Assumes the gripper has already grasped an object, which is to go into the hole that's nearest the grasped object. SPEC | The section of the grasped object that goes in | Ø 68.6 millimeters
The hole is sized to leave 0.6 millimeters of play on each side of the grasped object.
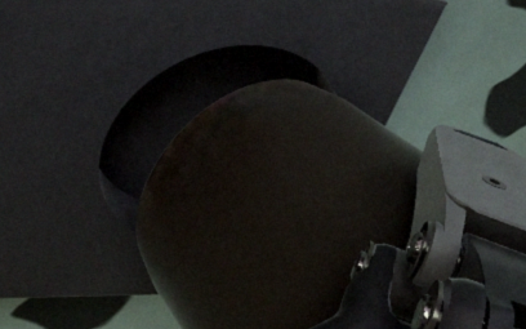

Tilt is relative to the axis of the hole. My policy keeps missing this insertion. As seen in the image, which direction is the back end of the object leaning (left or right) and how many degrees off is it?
Right, 14.7 degrees
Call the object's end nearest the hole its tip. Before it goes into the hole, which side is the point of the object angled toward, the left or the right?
It's angled toward the left.
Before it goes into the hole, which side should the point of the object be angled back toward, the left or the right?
It should be angled back toward the right.
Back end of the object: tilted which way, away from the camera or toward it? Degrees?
Away from the camera, 5.4°
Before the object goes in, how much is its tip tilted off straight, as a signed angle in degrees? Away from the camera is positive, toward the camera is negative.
-5.4°
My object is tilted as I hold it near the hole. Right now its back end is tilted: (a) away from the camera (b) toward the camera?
a
